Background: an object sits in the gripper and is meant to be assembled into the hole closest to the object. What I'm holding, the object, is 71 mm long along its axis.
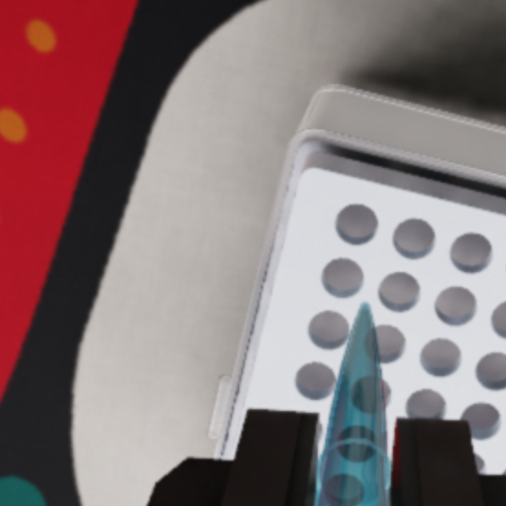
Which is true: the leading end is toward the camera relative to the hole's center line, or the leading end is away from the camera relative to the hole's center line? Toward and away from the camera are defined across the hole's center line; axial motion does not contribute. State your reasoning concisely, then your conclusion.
Leading end at (365, 306), hole at (356, 224)
Gap along the axis ≈ 42.4 mm
Pushed straight in, it lands at (374, 217)
Its miss has a component of 9.3 px toward the camera
Scale that way ≈ 5.35 px/mm
Offset = 9.3 / 5.35 = 1.7 mm
Answer: Toward
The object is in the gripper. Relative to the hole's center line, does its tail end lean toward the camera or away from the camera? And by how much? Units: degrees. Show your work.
If it were straight, the object would be seen about 22° from end-on
It's seen about 20° from end-on
Its tail end leans 22 - 20 = 2° toward the camera, so its leading end points away from the camera
Answer: Toward, 2°
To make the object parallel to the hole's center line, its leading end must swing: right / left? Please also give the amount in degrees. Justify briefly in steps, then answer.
Leading end at (365, 306)
50 mm back along its center line: (354, 465)
If it were straight, that would be at (346, 483)
The difference has a component of 6.0 px right
At about 9.46 px/mm, that's 6.0 / 9.46 = 0.6 mm
Its tail end leans asin(0.6 / 50) = 1° that way, so its leading end points left
Answer: Right, 1°
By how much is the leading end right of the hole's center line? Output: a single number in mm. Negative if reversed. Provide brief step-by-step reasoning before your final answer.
Leading end at (365, 306), hole at (356, 224)
Gap along the axis ≈ 42.4 mm
Pushed straight in, it lands at (374, 217)
Its miss has a component of 16.7 px right
Scale that way ≈ 5.63 px/mm
Offset = 16.7 / 5.63 = 3.0 mm
Answer: 3.0
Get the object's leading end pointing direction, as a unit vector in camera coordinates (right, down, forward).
[0.00, -0.25, 0.97]
